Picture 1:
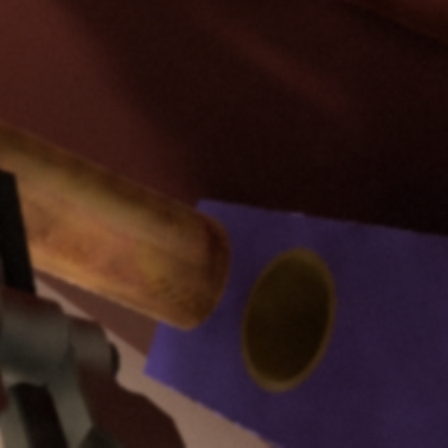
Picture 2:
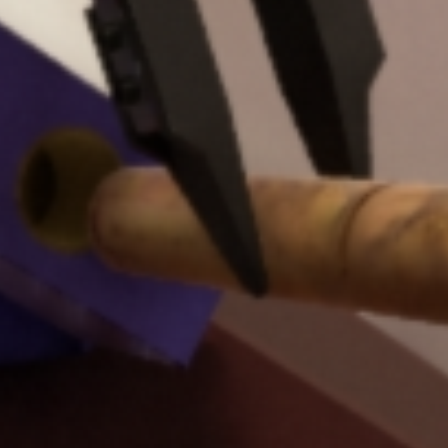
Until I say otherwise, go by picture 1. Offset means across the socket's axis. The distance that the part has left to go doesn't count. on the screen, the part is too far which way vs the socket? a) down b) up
b
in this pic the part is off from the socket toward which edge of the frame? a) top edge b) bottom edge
a
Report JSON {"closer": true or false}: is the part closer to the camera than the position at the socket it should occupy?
{"closer": false}
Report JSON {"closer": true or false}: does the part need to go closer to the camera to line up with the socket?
{"closer": true}
